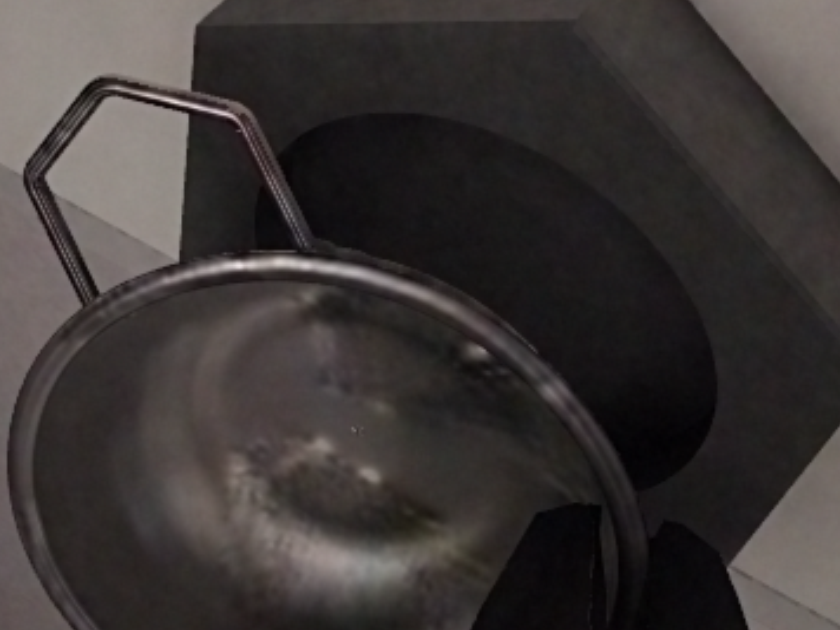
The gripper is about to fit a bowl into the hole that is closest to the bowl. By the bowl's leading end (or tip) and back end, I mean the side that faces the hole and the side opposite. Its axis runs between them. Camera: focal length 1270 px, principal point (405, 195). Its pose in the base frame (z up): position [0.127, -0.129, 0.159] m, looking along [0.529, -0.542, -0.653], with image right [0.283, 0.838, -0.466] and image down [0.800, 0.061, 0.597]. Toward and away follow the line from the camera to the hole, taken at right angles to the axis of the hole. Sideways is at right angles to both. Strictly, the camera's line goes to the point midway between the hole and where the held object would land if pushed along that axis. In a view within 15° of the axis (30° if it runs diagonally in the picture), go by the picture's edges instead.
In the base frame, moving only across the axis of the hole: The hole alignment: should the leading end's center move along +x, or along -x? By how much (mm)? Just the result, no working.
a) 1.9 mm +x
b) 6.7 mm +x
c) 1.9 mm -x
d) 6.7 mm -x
d
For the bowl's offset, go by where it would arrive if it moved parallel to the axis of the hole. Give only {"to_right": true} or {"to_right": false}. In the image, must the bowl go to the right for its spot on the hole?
{"to_right": true}
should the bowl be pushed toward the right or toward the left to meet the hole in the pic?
toward the right
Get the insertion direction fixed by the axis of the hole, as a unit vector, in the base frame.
[0.00, 0.00, -1.00]
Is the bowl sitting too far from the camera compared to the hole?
Yes
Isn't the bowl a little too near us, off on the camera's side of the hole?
No
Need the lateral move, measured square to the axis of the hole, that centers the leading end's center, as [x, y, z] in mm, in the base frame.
[-6.7, 12.5, 0.0]
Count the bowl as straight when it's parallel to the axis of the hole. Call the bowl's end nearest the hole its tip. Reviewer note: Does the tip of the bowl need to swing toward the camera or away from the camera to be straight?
The tip needs to swing 20° toward the camera.
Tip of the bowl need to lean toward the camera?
Yes
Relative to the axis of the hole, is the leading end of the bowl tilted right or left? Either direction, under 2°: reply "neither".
Left
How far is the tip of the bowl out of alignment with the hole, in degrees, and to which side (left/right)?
8 degrees, left
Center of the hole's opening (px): (468, 323)
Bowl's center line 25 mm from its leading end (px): (320, 527)
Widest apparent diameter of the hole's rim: 514 px
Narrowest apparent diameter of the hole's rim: 317 px
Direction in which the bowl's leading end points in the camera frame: [0.20, -0.44, 0.88]
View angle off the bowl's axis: 39°
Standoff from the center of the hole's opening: 21.7 mm
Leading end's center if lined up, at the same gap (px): (409, 412)
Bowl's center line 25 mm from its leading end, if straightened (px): (281, 543)
